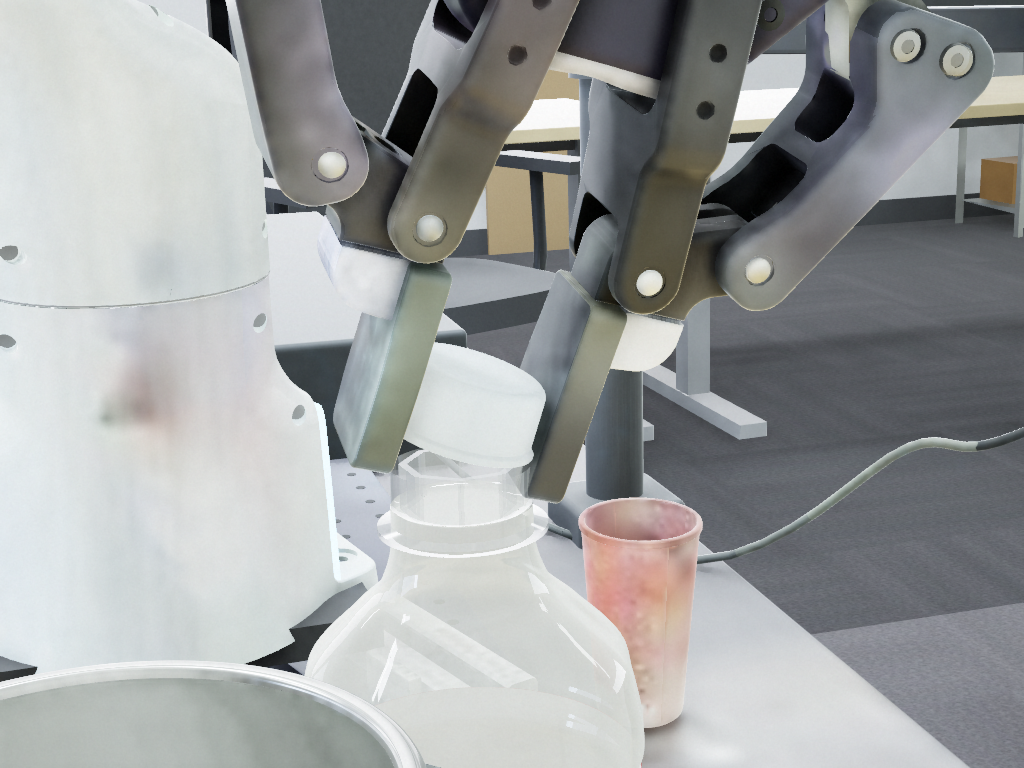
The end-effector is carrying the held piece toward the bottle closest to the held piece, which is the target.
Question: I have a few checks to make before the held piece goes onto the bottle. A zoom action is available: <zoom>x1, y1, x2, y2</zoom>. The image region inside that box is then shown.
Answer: <zoom>340, 330, 580, 570</zoom>
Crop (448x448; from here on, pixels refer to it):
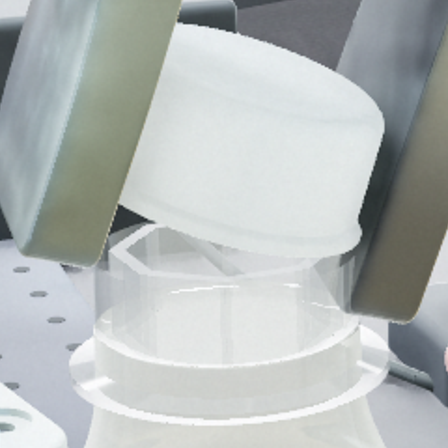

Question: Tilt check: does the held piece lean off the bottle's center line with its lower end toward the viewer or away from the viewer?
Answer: Away

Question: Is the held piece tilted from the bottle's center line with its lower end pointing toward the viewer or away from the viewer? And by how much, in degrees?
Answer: 3 deg away

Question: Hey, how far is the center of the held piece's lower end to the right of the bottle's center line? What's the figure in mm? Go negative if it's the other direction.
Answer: -1
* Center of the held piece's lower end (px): [214, 192]
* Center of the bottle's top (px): [224, 246]
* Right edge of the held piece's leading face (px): [360, 233]
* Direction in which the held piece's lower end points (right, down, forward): [-0.30, 0.92, 0.27]
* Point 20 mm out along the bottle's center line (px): [217, 40]
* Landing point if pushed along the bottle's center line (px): [216, 245]
